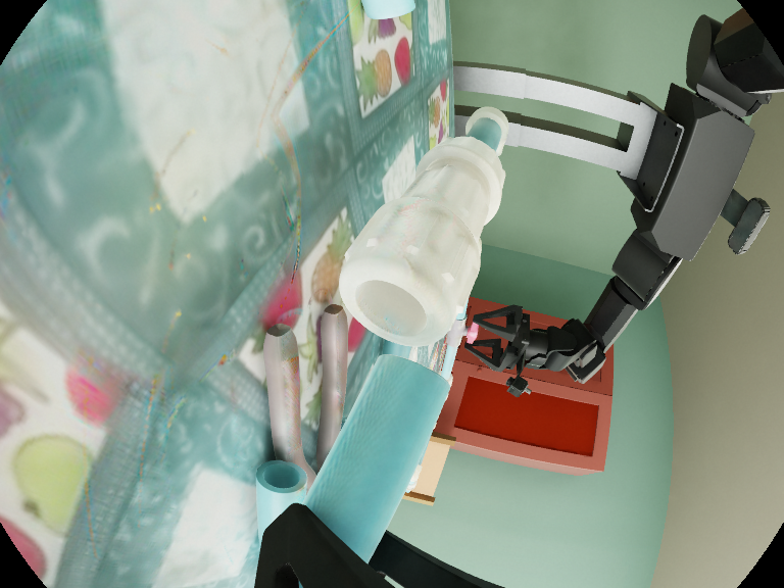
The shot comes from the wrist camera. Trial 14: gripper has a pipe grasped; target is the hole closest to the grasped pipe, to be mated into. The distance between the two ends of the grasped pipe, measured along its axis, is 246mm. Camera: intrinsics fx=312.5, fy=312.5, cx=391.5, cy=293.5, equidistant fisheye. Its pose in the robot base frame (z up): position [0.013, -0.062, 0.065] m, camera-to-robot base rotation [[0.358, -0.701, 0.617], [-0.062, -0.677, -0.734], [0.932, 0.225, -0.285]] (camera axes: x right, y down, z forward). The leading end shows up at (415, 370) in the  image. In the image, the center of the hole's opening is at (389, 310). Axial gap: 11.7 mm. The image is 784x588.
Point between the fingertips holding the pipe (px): (322, 527)
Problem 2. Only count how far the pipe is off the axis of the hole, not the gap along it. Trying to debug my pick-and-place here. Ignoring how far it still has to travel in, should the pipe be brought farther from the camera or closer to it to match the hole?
Closer
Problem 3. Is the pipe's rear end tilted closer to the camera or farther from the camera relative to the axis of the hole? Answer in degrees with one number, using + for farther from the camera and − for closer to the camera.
10
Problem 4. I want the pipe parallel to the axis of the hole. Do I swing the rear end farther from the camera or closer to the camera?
Closer
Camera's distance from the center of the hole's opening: 8.8 cm
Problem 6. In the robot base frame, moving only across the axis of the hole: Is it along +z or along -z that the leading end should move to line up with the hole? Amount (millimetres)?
-z, 12 mm
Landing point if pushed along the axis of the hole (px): (430, 336)
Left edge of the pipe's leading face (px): (380, 353)
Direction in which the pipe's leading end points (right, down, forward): [0.42, -0.79, 0.45]
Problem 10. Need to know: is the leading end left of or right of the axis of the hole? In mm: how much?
Right, 14 mm
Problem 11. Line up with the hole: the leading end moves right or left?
Left
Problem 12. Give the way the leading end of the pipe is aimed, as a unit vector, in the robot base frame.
[0.98, 0.18, 0.09]
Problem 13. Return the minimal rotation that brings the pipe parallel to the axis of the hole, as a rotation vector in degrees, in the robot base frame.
[1, 2, -10]
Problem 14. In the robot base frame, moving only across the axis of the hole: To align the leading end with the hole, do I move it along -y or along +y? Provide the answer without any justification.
+y
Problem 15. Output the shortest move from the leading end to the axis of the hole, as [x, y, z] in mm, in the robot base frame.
[0.6, 6.4, -12.3]
